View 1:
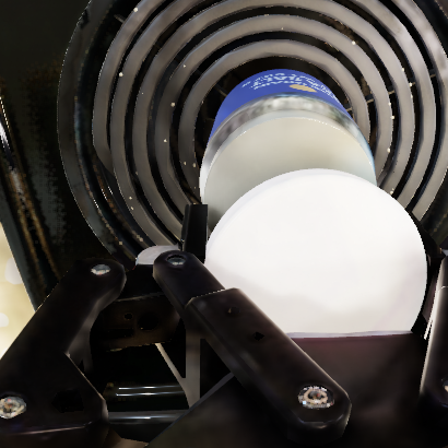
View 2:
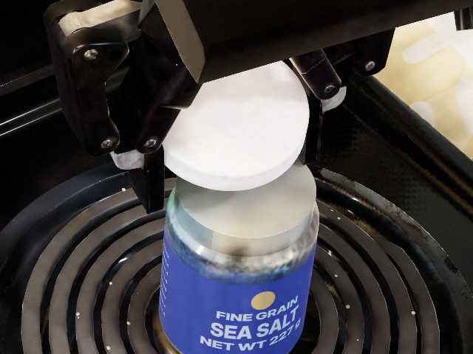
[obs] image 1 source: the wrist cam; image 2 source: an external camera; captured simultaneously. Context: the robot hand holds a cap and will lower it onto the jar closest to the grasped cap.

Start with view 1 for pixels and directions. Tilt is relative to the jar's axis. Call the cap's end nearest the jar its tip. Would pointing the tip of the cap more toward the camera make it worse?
No

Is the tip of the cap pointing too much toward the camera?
No

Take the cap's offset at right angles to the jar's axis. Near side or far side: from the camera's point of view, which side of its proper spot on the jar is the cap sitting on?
Far side

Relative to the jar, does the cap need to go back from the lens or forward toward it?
Forward toward the lens, 14.3 mm.

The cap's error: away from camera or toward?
Away from the camera.

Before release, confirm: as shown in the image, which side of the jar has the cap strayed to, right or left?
Right

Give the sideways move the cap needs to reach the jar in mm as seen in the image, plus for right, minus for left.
-1.4 mm

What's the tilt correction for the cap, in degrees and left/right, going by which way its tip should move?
8° right

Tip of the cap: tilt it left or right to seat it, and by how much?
Right by 8°
